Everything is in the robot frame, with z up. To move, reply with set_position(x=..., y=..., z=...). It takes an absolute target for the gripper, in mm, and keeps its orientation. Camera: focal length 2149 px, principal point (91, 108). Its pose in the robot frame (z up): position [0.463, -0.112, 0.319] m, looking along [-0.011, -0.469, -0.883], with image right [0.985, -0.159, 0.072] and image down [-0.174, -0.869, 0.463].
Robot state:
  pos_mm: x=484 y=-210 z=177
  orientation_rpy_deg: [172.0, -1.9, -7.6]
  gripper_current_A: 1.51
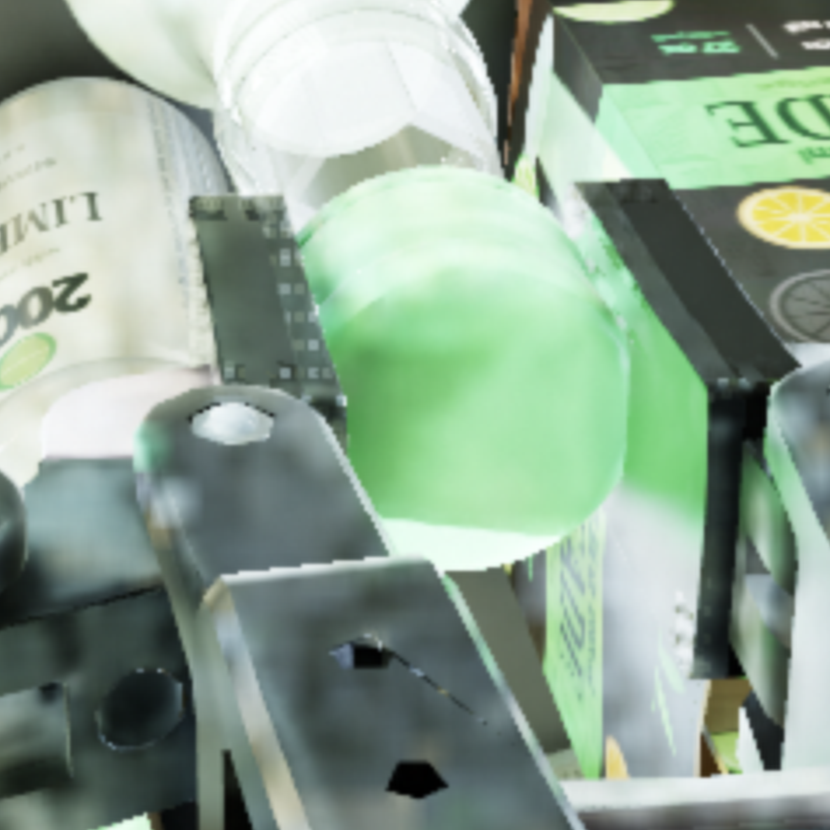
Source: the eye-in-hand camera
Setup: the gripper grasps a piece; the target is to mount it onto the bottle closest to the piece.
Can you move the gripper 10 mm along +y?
set_position(x=484, y=-200, z=177)
